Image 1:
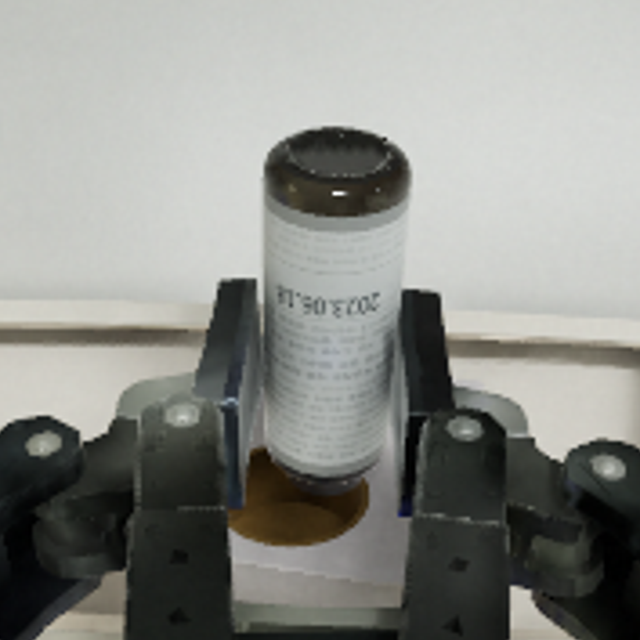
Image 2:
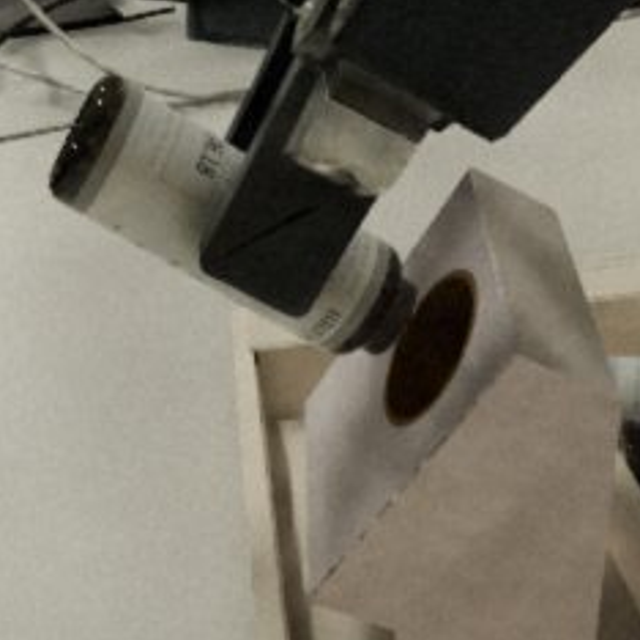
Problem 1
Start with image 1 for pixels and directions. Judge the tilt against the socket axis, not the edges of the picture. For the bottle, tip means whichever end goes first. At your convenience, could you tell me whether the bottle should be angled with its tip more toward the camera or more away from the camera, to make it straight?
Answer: Toward
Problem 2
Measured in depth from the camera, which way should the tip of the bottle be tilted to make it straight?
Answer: Toward the camera
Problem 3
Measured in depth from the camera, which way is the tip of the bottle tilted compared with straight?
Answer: Away from the camera
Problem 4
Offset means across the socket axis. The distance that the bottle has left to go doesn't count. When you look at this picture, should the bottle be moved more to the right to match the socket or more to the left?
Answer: left
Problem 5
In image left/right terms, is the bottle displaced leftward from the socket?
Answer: No
